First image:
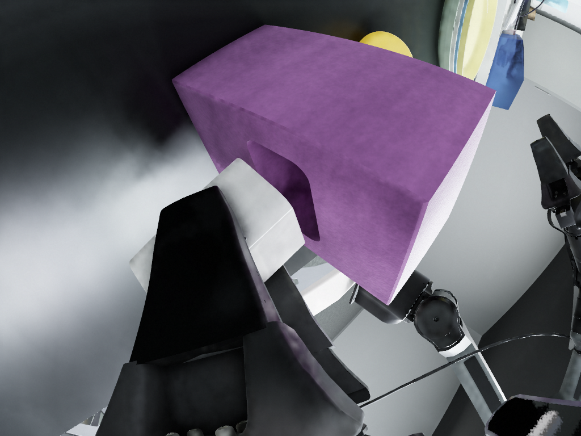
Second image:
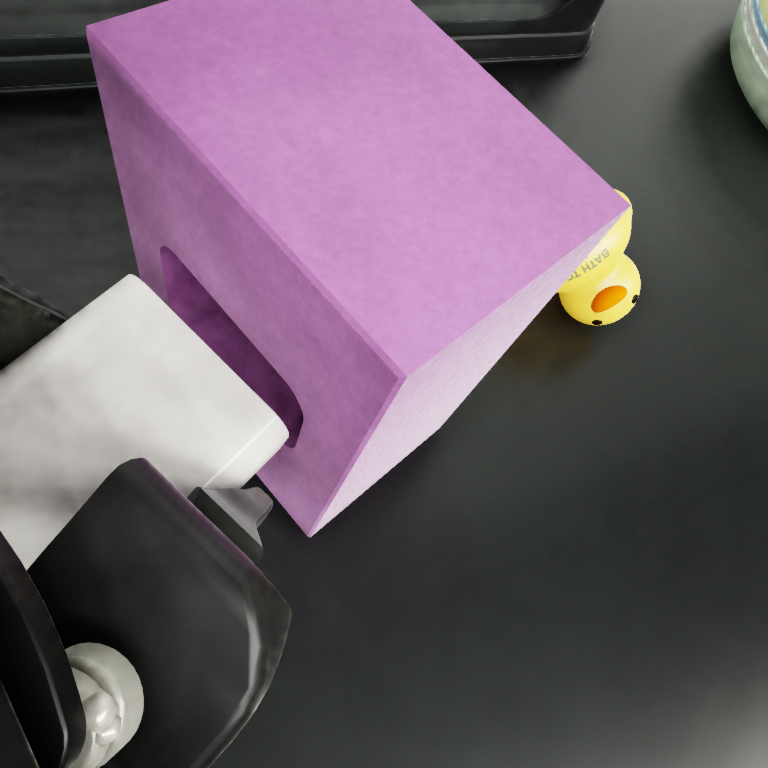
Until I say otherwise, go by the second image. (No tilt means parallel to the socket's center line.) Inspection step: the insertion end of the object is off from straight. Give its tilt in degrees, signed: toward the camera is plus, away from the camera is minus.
2°
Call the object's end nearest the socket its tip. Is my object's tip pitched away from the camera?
No.
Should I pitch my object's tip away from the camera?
Yes.
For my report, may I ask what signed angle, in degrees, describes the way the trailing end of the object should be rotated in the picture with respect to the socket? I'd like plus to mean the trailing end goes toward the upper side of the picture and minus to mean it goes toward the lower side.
+8°
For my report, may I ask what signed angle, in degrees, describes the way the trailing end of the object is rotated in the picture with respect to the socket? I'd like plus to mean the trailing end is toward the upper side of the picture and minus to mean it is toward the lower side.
-8°
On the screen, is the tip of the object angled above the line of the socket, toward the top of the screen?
Yes
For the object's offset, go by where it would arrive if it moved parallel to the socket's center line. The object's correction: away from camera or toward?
Toward the camera.
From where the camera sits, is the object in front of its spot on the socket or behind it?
behind
